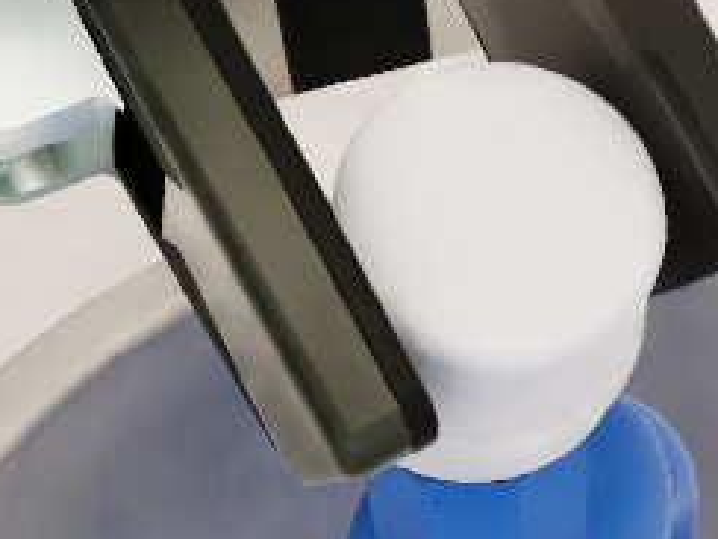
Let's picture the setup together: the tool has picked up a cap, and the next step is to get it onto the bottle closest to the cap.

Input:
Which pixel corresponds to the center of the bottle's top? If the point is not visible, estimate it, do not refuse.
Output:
(472, 387)

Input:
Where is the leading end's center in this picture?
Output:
(467, 325)

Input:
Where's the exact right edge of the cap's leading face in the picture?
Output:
(626, 319)

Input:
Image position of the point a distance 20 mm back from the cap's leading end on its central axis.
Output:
(497, 222)

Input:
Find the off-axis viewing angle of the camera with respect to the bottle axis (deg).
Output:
39.7°

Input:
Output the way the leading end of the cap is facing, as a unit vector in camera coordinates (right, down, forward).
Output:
[-0.08, 0.31, 0.95]

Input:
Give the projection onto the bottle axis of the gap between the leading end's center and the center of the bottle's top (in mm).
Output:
7.5 mm

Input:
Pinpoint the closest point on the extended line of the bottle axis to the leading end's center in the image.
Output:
(467, 326)

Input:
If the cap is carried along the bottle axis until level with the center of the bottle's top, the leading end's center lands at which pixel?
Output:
(472, 386)

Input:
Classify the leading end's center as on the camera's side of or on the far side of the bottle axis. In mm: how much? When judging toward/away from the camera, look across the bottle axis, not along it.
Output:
Far side, 0.1 mm

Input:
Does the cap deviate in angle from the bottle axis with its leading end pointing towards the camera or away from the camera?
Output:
Away

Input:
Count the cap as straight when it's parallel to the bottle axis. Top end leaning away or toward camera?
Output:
toward

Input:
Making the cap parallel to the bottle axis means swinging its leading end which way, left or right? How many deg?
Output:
Right, 7.0°
